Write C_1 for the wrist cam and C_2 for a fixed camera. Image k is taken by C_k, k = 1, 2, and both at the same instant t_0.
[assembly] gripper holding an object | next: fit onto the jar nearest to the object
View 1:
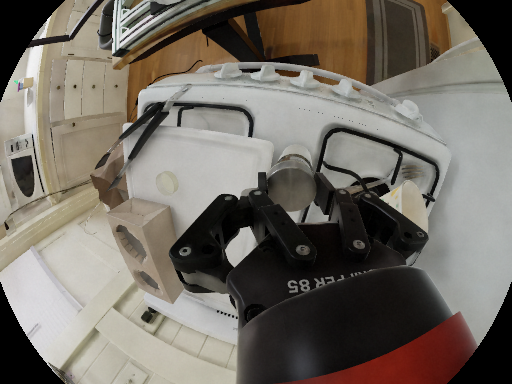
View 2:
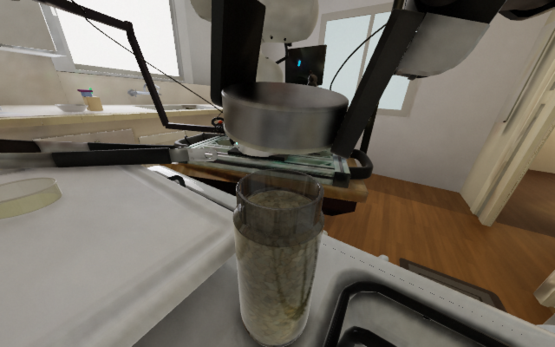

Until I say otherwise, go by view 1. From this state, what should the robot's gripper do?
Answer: Tilt the object's tail end 7° left and 8° towards the camera, pivoting on its leading end. Shift the object 1.2 mm right and 2.0 mm away from the camera. Then push it straight on.
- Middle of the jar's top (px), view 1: [292, 177]
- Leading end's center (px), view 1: [290, 183]
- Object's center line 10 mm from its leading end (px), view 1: [290, 189]
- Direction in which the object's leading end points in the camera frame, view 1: [0.13, -0.53, 0.84]
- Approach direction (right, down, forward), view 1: [0.24, -0.39, 0.89]
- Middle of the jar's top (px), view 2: [280, 184]
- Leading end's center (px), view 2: [282, 128]
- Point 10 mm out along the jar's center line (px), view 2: [281, 164]
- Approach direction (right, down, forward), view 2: [-0.03, 0.91, 0.41]
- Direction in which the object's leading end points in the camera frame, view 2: [-0.07, 0.82, 0.57]
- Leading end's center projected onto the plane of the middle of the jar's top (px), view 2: [280, 182]
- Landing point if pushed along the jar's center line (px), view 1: [292, 175]
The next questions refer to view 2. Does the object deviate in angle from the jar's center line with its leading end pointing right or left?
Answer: Left
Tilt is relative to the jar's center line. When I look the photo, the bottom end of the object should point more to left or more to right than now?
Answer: right
